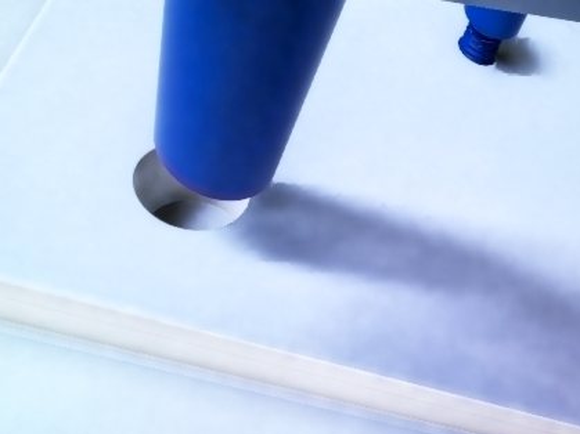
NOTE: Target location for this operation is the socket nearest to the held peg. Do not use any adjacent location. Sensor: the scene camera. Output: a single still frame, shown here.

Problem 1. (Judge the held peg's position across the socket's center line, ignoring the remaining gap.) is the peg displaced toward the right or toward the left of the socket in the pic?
toward the right
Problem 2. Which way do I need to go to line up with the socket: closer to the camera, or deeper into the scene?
Deeper into the scene.
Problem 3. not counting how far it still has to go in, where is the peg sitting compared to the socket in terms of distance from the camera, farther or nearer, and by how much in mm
nearer, 4.5 mm
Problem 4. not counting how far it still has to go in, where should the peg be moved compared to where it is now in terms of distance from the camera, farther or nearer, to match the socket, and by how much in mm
farther, 4.5 mm
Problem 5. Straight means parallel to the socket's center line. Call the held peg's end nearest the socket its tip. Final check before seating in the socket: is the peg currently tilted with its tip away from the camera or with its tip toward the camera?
It is tilted with its tip 8° away from the camera.
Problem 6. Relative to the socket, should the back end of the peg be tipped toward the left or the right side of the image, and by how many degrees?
Toward the left side, 7 degrees
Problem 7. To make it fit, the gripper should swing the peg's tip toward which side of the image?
Right
